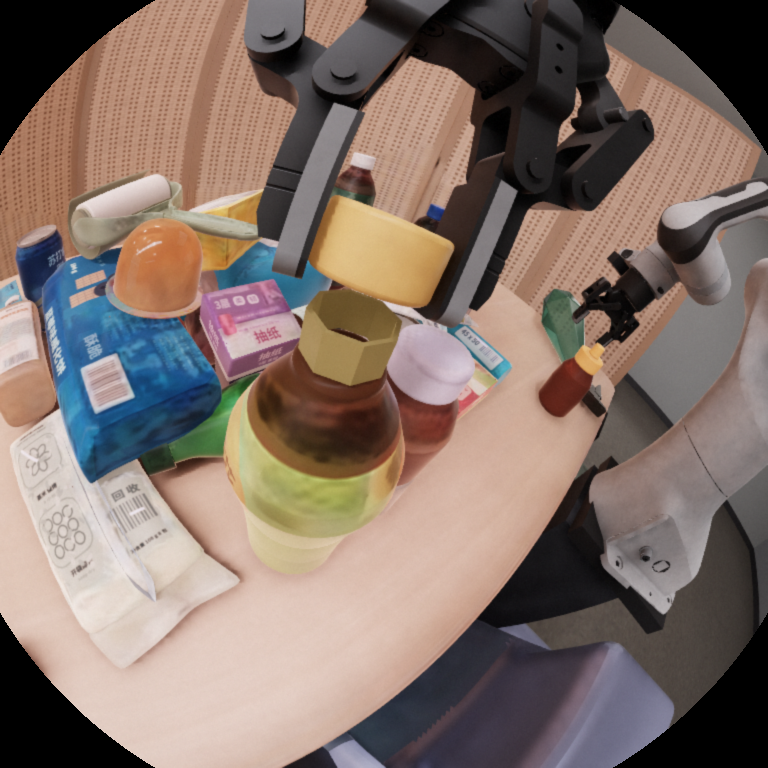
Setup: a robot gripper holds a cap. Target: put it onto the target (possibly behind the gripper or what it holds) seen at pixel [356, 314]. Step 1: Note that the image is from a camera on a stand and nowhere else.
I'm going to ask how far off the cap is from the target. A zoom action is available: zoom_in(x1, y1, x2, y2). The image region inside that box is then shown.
zoom_in(240, 230, 430, 420)
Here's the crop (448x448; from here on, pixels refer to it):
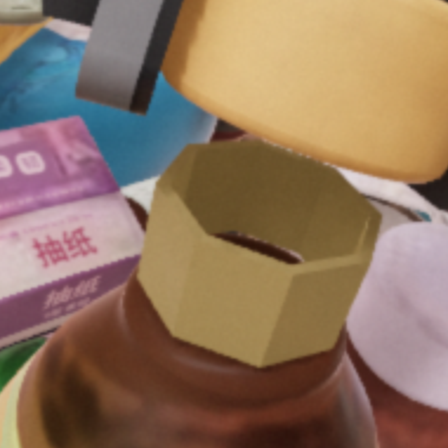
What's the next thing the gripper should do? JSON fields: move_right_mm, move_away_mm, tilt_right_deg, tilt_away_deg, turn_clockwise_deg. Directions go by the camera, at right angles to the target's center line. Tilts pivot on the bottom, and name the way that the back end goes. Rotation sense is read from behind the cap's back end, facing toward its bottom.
{"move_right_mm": 0.0, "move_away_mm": -0.4, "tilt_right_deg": -4, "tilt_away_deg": -12, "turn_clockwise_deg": 0}
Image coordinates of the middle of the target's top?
x=274, y=198
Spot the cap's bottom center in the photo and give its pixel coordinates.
x=301, y=116
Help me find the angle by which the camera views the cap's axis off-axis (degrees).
77.8
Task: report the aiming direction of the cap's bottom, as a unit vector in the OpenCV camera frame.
[-0.39, 0.79, 0.48]
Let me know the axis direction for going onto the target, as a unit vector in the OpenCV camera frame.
[-0.32, 0.68, 0.66]
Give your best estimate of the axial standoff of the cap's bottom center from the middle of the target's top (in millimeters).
10.0
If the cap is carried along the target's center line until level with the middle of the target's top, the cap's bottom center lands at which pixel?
x=274, y=196
